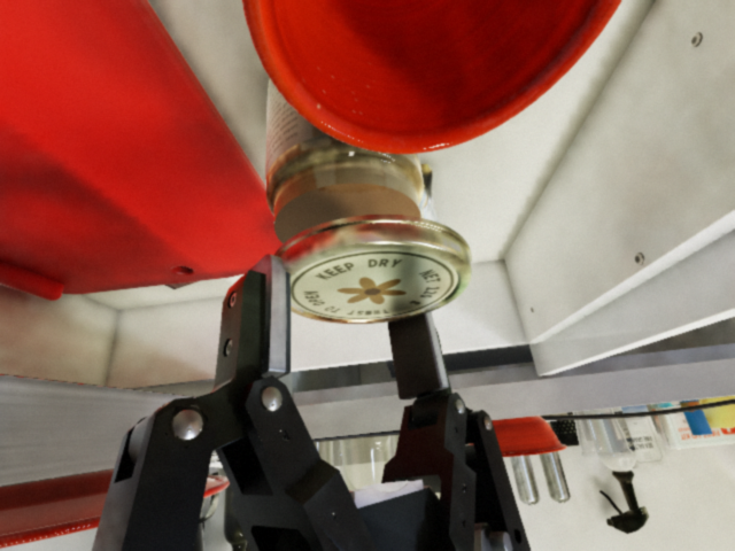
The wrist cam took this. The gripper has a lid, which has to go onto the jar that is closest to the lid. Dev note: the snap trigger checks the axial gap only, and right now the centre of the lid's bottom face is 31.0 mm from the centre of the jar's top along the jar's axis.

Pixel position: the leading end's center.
(370, 272)

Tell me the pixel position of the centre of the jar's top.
(348, 229)

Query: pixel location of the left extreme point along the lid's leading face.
(273, 279)

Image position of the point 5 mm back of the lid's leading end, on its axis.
(371, 284)

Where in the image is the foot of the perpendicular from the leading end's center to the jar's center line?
(354, 291)

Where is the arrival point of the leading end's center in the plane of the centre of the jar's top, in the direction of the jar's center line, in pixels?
(363, 203)

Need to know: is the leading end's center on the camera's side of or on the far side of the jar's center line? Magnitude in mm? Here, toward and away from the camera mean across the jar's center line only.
19 mm to the camera's side

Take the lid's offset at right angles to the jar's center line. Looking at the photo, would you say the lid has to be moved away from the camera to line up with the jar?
Yes

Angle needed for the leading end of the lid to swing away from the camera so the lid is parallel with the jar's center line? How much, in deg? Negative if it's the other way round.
-3

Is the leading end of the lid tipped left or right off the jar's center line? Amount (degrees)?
1° right
